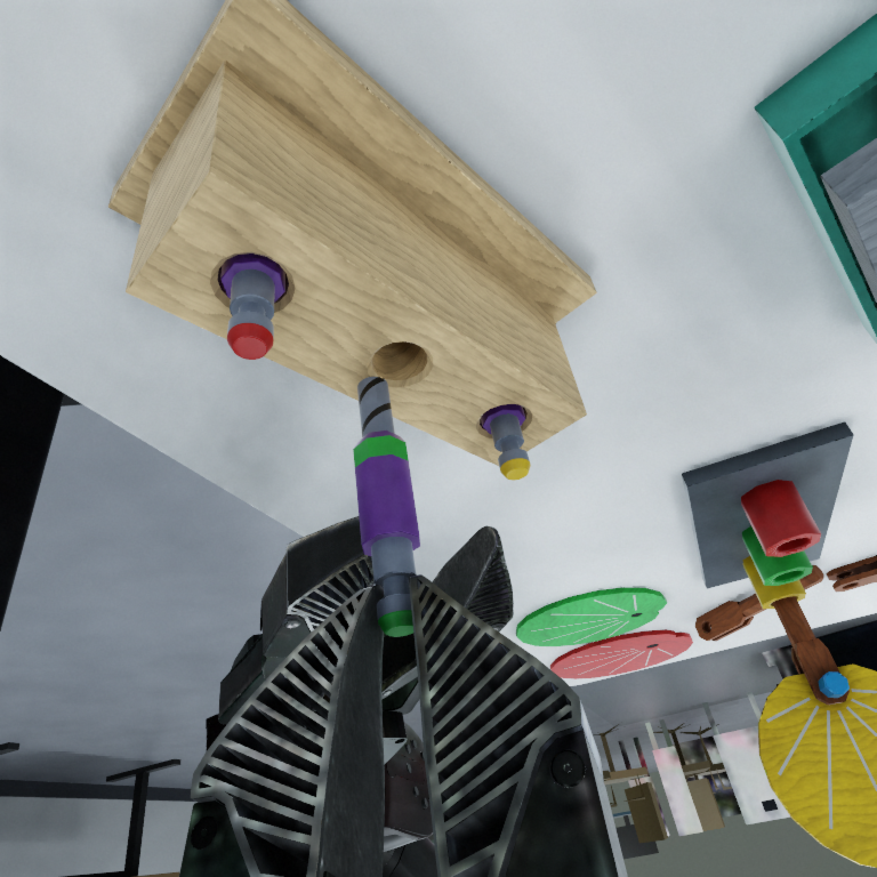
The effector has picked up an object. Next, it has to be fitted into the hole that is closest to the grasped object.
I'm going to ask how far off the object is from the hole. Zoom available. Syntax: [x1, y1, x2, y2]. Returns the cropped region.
[280, 290, 480, 490]
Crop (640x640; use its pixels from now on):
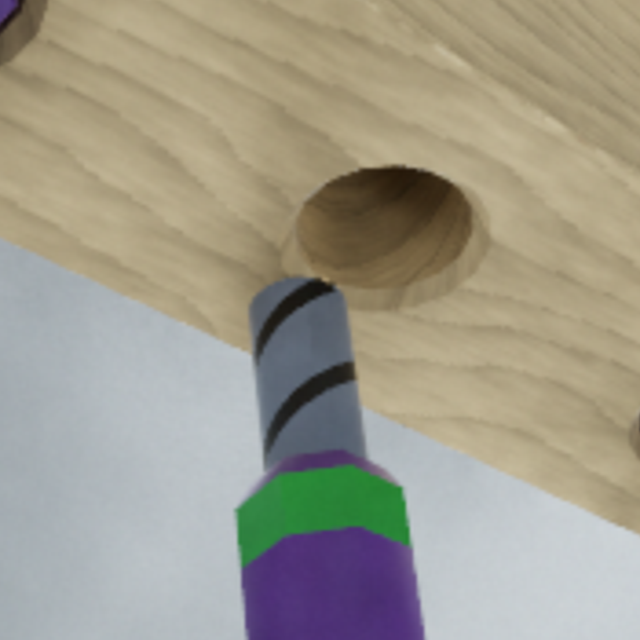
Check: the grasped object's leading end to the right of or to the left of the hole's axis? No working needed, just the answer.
left
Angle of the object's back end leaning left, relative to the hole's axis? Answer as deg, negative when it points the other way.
-1
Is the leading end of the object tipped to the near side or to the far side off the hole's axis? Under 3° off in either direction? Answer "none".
none
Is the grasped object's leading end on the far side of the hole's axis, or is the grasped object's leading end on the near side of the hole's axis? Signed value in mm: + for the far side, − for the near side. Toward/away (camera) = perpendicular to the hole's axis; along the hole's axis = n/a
2.9
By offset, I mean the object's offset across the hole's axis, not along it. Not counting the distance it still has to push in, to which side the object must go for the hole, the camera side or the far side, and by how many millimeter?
To the camera side, 2.9 mm.
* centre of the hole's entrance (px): [385, 241]
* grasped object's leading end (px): [295, 285]
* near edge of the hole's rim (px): [379, 170]
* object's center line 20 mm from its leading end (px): [315, 460]
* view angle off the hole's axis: 48°
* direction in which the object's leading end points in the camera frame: [-0.15, -0.81, 0.57]
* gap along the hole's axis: 1.5 mm
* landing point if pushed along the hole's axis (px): [293, 273]
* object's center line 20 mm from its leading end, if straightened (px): [312, 461]
